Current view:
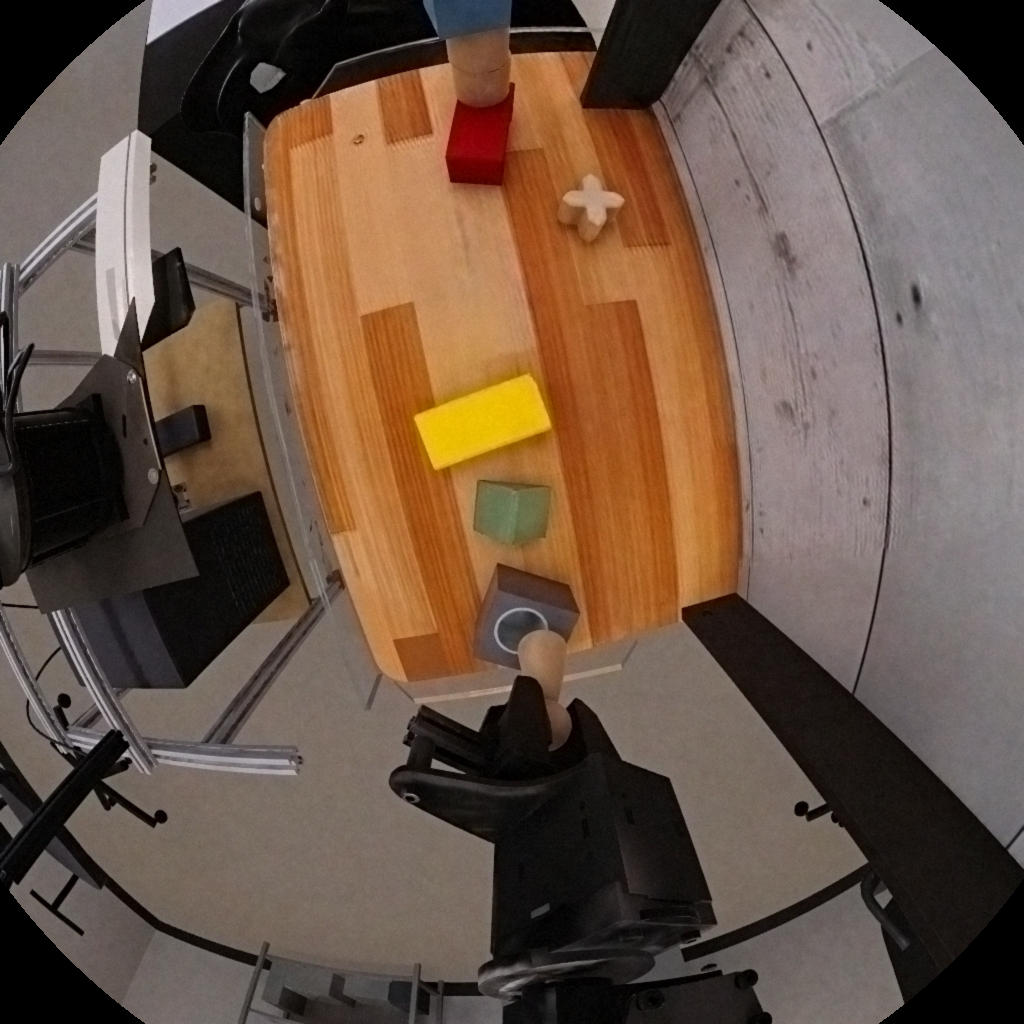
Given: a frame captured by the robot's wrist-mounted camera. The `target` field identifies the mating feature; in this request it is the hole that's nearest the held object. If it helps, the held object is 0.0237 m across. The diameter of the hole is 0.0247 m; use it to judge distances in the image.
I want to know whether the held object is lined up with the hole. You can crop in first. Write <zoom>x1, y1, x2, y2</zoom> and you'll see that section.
<zoom>420, 600, 580, 760</zoom>
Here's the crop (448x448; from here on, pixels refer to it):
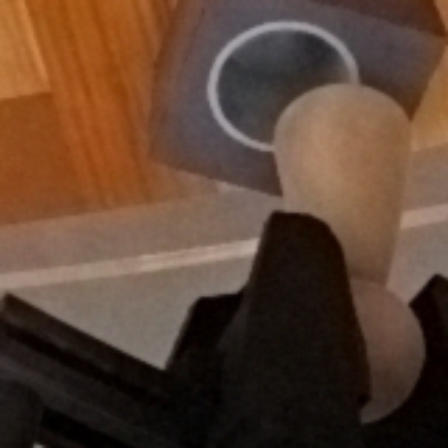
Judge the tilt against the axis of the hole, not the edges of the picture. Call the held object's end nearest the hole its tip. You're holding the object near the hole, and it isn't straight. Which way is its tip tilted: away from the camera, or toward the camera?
toward
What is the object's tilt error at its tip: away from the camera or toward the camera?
The tip is off by 3° toward the camera.
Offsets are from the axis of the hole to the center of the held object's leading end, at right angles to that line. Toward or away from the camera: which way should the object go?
Toward the camera
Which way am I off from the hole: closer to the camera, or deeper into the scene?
Deeper into the scene.
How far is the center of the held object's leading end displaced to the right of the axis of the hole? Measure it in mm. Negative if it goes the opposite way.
8.8
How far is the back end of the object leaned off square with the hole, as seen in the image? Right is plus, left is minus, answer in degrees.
-5°
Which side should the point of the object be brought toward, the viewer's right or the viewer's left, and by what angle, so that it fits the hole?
The viewer's left, 5°
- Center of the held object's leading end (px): [343, 140]
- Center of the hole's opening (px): [284, 88]
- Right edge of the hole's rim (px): [350, 78]
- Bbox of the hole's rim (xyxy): [216, 29, 351, 145]
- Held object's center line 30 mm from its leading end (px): [347, 254]
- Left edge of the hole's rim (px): [217, 98]
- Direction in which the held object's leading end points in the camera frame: [0.04, -0.30, 0.95]
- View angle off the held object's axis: 36 deg
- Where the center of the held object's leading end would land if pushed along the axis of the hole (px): [332, 88]
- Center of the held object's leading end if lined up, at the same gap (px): [290, 140]
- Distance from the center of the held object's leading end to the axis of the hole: 9.0 mm
